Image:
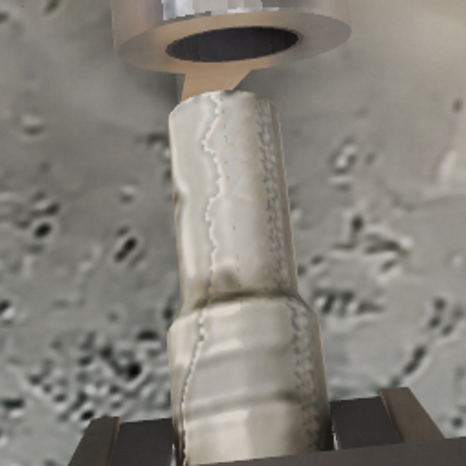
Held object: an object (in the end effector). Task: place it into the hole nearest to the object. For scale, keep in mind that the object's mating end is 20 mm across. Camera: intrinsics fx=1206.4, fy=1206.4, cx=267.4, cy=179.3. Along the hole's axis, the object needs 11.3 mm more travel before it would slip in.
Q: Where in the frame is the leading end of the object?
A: (222, 114)
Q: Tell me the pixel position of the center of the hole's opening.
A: (234, 45)
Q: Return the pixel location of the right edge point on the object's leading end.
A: (278, 109)
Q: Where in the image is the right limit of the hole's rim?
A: (298, 39)
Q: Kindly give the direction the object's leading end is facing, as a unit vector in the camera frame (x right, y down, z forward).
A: [-0.10, -0.91, 0.39]
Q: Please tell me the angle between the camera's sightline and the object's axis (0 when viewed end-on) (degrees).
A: 64 degrees
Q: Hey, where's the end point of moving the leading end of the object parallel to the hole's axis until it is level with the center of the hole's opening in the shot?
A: (216, 46)
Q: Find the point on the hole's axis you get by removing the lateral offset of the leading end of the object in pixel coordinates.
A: (241, 112)
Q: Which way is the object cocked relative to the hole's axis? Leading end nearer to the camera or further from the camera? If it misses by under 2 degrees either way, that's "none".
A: Further
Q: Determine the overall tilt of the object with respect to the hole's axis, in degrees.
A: 15 degrees
